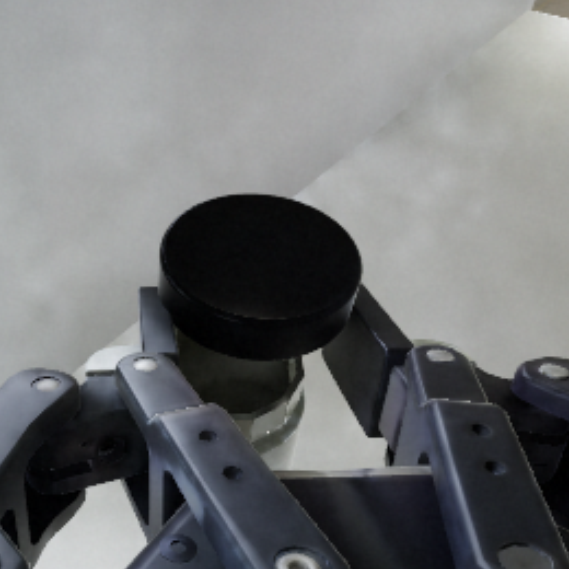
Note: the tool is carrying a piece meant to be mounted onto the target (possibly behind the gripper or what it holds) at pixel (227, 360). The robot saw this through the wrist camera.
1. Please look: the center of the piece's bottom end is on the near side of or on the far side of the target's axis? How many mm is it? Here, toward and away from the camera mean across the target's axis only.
4 mm to the far side
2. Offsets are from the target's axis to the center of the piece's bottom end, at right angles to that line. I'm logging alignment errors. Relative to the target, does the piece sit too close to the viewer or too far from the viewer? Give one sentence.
It sits too far from the viewer.
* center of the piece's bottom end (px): (253, 290)
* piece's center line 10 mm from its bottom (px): (259, 257)
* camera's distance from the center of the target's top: 17.6 cm
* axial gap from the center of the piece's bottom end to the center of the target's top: 21 mm
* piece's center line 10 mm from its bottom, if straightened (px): (257, 257)
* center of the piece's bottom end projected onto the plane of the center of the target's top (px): (246, 350)
